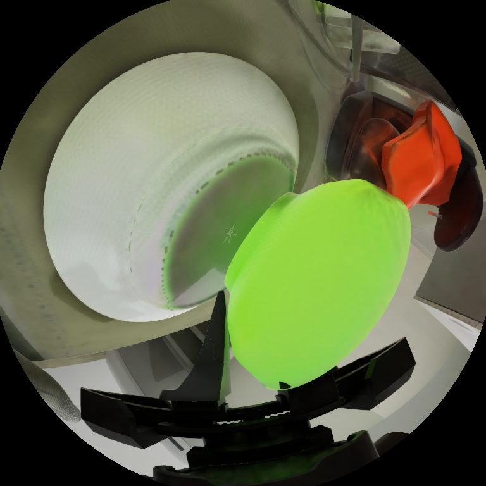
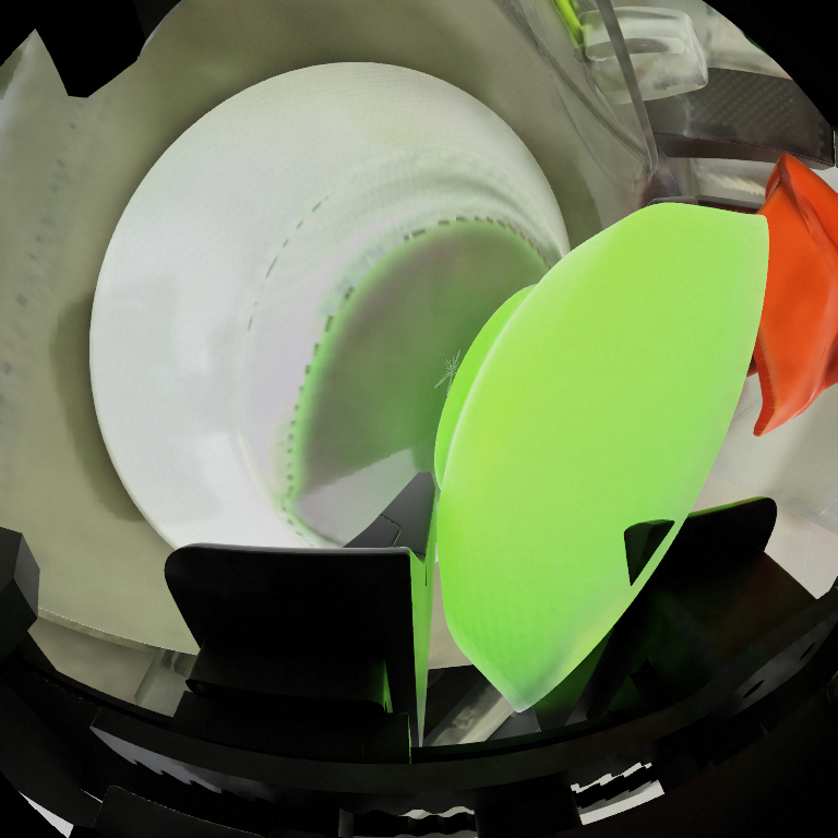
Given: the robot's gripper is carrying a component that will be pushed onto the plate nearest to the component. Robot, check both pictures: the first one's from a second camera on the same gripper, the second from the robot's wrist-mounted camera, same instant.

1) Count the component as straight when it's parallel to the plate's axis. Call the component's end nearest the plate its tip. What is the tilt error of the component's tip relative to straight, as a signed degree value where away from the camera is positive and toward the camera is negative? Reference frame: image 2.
-10.1°
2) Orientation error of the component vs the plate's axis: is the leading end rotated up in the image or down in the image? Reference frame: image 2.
Up
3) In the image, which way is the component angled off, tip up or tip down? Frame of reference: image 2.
Tip up
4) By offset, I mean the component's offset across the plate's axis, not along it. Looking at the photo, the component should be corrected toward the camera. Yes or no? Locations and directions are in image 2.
Yes
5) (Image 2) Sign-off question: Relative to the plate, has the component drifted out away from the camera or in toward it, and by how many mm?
Out away from the camera, 20 mm
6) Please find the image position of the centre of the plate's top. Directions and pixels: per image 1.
(233, 235)
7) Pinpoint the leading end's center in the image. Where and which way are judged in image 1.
(261, 241)
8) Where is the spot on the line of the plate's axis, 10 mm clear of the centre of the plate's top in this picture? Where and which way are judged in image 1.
(243, 243)
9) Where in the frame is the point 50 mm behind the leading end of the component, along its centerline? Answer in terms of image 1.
(315, 280)
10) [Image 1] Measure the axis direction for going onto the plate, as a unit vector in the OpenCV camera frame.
[-0.70, -0.56, 0.45]
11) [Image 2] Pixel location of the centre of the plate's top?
(458, 372)
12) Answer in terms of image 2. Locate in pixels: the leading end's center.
(514, 399)
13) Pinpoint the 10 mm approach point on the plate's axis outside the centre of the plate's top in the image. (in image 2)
(479, 379)
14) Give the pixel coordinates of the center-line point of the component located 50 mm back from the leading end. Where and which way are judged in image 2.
(640, 463)
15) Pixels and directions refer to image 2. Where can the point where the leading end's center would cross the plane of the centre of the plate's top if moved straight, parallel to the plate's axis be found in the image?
(489, 390)
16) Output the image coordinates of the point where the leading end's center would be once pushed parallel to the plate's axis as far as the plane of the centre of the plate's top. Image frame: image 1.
(249, 232)
